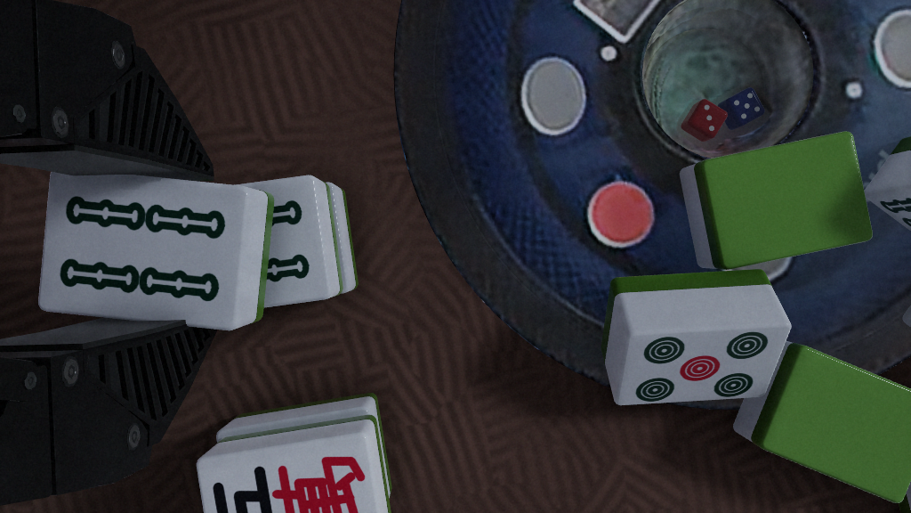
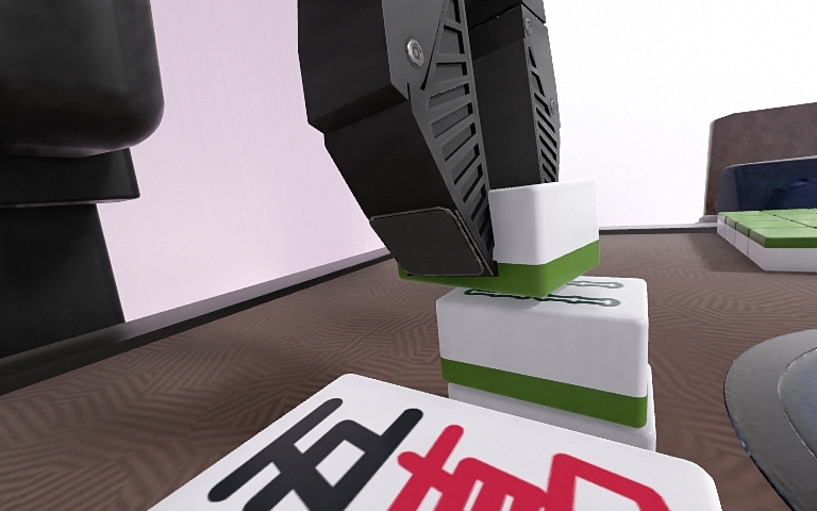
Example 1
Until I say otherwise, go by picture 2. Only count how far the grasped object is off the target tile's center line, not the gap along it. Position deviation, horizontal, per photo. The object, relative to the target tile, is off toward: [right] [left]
Left
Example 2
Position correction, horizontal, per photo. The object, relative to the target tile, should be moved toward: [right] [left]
Right
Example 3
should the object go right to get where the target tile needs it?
yes
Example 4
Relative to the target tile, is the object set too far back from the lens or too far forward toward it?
Too far back from the lens, 5.8 mm.
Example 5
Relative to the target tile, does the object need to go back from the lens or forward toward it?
Forward toward the lens, 5.8 mm.
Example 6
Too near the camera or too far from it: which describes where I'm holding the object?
Too far from it.
